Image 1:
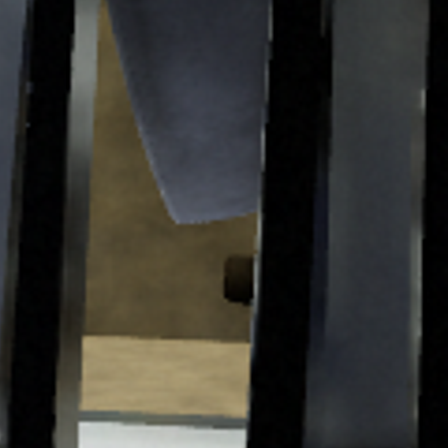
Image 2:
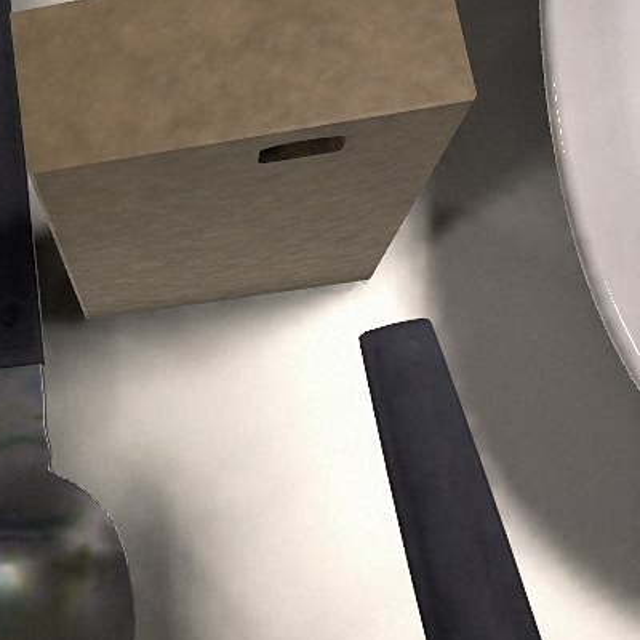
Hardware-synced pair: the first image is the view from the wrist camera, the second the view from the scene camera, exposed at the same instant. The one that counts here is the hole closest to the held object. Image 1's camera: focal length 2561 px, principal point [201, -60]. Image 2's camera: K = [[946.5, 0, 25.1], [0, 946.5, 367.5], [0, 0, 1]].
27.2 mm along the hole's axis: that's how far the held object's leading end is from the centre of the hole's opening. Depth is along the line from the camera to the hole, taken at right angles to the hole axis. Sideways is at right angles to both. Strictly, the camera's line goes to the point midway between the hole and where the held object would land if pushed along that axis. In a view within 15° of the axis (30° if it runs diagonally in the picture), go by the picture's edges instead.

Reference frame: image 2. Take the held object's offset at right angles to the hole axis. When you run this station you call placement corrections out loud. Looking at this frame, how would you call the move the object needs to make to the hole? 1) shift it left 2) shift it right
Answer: 1

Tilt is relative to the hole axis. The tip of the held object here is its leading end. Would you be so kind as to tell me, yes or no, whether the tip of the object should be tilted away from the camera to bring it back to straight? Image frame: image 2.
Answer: No
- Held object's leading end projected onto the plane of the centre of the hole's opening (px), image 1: [214, 299]
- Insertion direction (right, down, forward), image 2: [-0.10, -0.97, 0.24]
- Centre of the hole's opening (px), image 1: [281, 283]
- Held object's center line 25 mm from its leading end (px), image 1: [215, 146]
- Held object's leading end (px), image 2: [392, 324]
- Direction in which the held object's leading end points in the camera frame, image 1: [0.02, 0.28, 0.96]
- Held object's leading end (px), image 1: [219, 202]
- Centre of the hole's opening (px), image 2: [301, 149]
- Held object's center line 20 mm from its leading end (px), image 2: [434, 472]
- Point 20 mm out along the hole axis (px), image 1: [290, 212]

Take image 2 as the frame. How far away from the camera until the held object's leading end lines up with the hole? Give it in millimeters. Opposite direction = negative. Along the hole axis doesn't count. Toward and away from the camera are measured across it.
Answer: +0.6
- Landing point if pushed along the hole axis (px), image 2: [354, 134]
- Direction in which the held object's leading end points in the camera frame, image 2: [-0.09, -0.91, 0.41]

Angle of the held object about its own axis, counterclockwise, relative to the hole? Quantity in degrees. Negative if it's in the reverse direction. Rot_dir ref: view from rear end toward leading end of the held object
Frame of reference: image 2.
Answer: +12

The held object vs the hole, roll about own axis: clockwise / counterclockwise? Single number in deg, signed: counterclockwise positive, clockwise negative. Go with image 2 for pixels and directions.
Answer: +12
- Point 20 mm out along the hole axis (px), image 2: [326, 284]
